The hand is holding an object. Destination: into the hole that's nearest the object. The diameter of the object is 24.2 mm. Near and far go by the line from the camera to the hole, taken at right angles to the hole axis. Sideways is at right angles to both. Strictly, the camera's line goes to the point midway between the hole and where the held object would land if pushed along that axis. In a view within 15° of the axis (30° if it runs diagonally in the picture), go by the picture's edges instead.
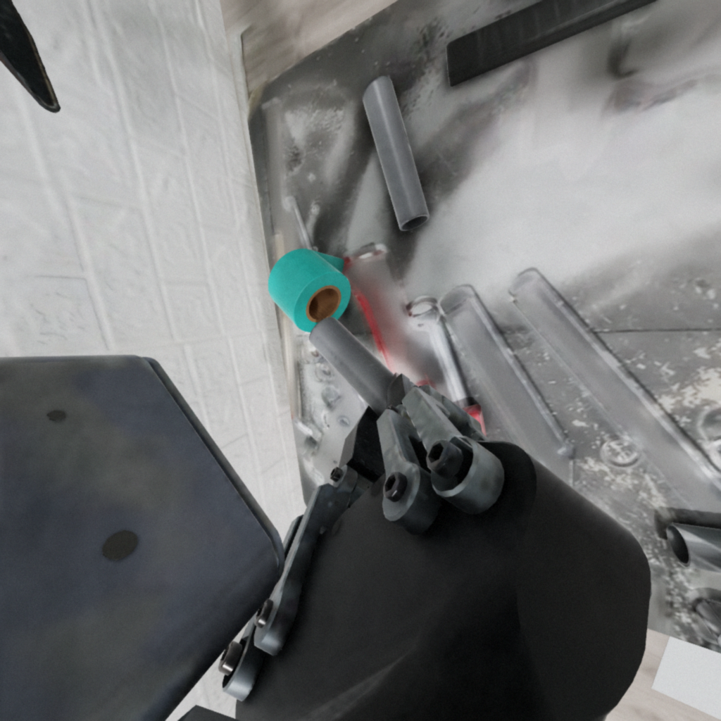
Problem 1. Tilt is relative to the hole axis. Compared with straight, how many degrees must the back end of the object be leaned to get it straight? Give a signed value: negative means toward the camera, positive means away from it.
-4°
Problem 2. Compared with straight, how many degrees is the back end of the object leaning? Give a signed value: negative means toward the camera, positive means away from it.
+4°
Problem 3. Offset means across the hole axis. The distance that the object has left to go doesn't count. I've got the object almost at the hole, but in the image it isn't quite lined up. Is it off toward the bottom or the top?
bottom
